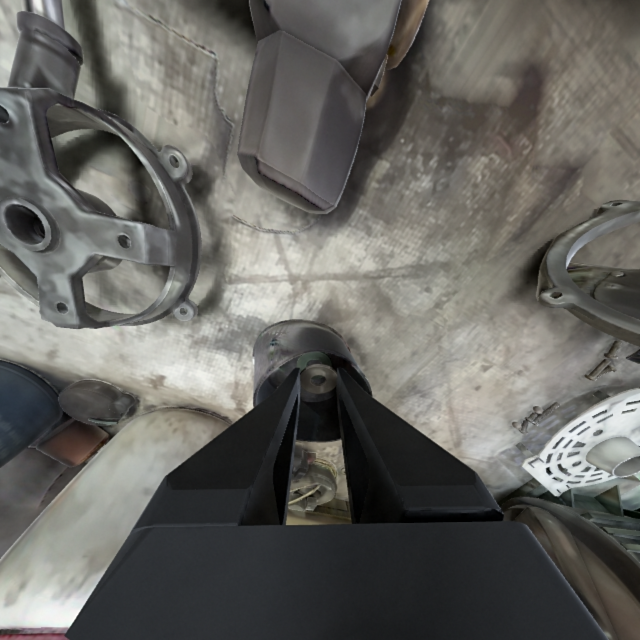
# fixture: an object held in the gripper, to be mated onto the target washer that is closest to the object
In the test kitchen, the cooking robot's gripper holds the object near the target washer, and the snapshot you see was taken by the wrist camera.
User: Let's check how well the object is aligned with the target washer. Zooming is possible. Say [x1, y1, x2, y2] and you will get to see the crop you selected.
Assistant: [270, 280, 380, 390]
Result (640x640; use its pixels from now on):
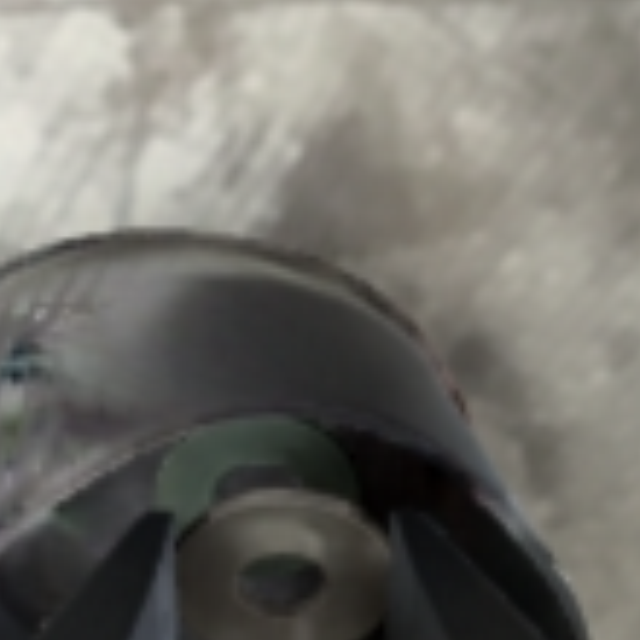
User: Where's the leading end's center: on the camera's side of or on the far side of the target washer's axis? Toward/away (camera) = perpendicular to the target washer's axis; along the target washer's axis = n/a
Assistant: Camera's side
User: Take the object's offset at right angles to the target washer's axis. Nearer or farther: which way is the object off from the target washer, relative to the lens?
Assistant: Nearer
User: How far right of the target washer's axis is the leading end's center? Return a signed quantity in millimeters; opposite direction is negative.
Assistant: 2.3
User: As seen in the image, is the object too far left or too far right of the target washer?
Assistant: Too far right
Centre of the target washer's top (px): (259, 500)
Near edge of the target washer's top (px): (257, 412)
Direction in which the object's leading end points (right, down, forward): [-0.02, -0.51, 0.86]
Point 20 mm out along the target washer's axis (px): (261, 616)
